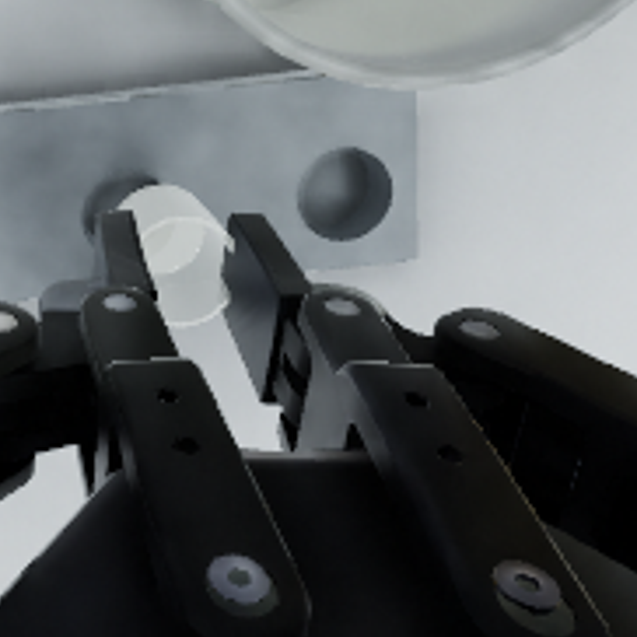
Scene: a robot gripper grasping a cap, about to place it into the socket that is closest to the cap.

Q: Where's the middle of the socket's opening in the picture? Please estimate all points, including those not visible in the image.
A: (128, 217)
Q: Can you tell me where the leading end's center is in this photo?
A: (159, 230)
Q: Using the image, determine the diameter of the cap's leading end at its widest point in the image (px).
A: 99 px
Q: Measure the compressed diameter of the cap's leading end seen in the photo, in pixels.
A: 92 px
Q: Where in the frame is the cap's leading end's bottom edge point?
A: (157, 276)
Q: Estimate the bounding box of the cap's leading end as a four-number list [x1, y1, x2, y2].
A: [110, 183, 207, 276]
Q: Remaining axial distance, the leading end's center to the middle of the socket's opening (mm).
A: Hard to tell from nearly end-on: roughly 18 to 41 mm. A side view would settle it.
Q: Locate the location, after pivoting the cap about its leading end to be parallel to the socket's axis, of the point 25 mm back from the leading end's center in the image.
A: (173, 258)
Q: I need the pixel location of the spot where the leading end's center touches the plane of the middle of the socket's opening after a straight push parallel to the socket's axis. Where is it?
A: (147, 208)
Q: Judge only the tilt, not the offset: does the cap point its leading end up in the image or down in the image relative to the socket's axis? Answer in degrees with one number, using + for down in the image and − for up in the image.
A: -4.0
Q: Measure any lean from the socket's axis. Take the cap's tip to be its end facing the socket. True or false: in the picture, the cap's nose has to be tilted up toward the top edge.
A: False
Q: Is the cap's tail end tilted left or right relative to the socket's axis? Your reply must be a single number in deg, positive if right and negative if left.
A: +2.5
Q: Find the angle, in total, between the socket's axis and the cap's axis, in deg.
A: 4.7°
